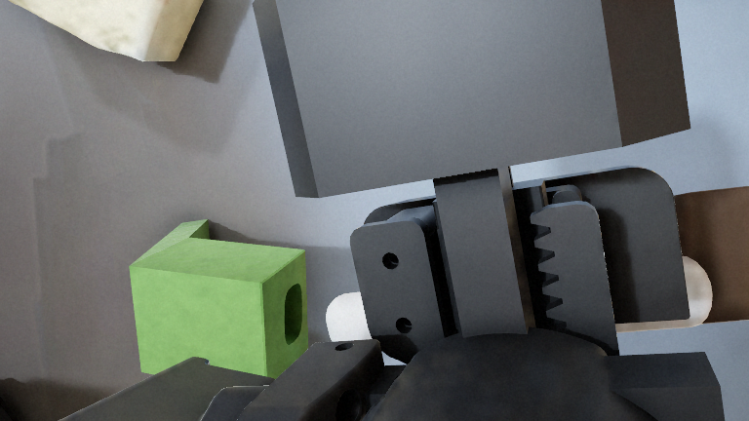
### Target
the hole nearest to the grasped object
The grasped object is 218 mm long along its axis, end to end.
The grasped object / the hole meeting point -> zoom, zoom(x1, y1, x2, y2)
zoom(230, 260, 360, 390)
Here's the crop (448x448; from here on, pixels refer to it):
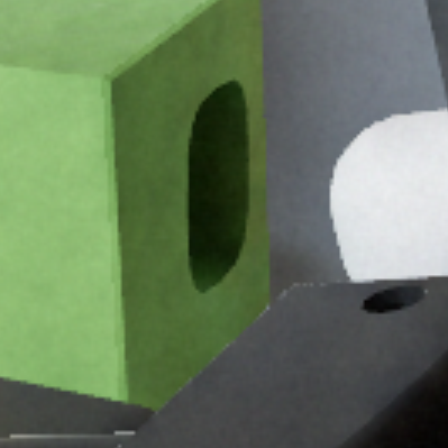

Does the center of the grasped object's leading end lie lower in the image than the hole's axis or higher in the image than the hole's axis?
Lower

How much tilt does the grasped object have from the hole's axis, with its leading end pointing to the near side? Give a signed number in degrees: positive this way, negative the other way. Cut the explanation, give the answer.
-6

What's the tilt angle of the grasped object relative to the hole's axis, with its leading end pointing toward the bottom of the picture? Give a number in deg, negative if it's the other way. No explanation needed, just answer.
+12

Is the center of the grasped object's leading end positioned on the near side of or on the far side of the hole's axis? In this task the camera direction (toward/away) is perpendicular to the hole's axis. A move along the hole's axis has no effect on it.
Far side

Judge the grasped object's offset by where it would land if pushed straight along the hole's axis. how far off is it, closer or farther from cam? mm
farther, 6.8 mm
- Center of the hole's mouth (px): (219, 185)
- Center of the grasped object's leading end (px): (342, 224)
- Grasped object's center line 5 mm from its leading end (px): (387, 220)
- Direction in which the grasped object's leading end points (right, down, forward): [-0.93, 0.15, 0.33]
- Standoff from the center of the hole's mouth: 11.1 mm
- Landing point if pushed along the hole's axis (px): (241, 209)
